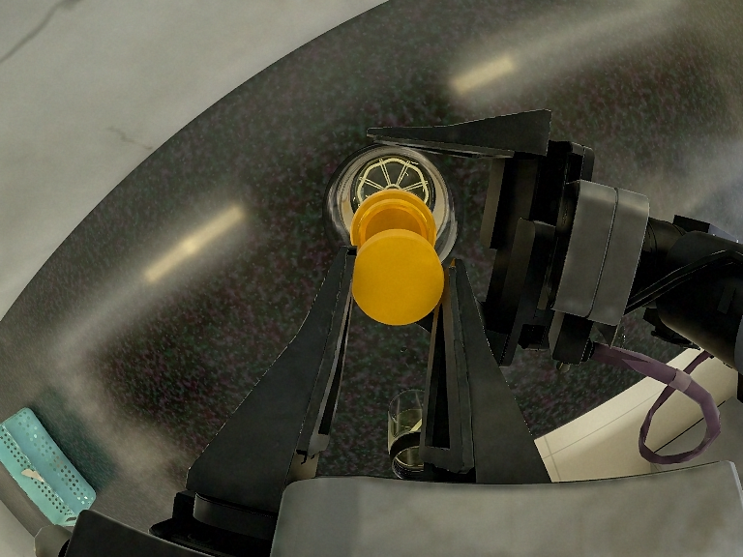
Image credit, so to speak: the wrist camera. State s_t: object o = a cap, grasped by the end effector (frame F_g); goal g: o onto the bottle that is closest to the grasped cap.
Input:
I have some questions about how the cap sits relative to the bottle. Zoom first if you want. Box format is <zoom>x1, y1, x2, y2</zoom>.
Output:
<zoom>240, 130, 470, 360</zoom>
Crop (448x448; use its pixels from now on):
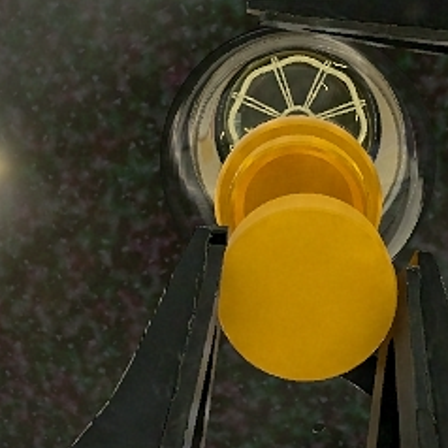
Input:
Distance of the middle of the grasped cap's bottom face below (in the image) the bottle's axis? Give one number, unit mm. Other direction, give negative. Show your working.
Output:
Leading end at (305, 277), bottle at (298, 213)
Gap along the axis ≈ 2.1 mm
Pushed straight on, it lands at (305, 274)
Its miss has a component of 60.2 px down in the image
Scale that way ≈ 5.69 px/mm
Offset = 60.2 / 5.69 = 10.6 mm
Answer: 10.6
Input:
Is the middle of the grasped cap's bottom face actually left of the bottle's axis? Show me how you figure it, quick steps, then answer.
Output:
Leading end at (305, 277), bottle at (298, 213)
Gap along the axis ≈ 2.1 mm
Pushed straight on, it lands at (305, 274)
Its miss has a component of 7.5 px right
Scale that way ≈ 5.81 px/mm
Offset = 7.5 / 5.81 = 1.3 mm
Answer: No
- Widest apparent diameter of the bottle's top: 146 px
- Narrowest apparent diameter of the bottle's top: 143 px
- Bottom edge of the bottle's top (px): (297, 284)
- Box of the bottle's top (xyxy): [225, 140, 371, 284]
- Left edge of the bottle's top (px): (225, 213)
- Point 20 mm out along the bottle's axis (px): (299, 237)
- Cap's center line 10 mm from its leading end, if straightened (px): (306, 293)
